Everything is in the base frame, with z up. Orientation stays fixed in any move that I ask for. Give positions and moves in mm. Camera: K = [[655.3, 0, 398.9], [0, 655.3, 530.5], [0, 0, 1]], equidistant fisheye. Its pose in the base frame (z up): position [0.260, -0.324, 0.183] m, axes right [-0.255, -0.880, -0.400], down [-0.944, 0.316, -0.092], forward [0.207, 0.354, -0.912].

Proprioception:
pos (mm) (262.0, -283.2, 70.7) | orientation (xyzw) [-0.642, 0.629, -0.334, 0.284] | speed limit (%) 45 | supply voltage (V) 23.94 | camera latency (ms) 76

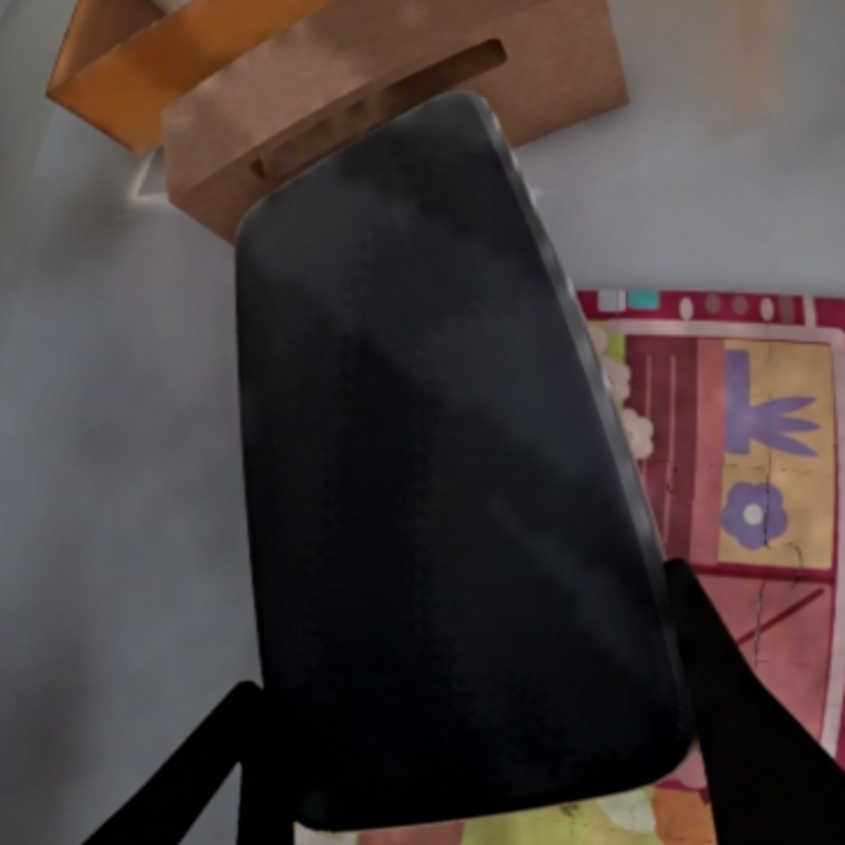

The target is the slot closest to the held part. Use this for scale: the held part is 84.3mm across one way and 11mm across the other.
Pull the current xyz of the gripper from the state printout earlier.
(262.0, -283.2, 70.7)

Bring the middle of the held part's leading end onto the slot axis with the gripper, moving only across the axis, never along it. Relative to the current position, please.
(0.0, -11.5, 2.0)

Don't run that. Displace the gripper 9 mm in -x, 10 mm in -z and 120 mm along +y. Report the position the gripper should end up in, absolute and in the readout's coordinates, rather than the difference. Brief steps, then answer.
Now at (262.0, -283.2, 70.7)
Move by (-9.0, 120.0, -10.0)
x: 262.0 - 9.0 = 253.0
y: -283.2 + 120.0 = -163.2
z: 70.7 - 10.0 = 60.7
Answer: (253.0, -163.2, 60.7)
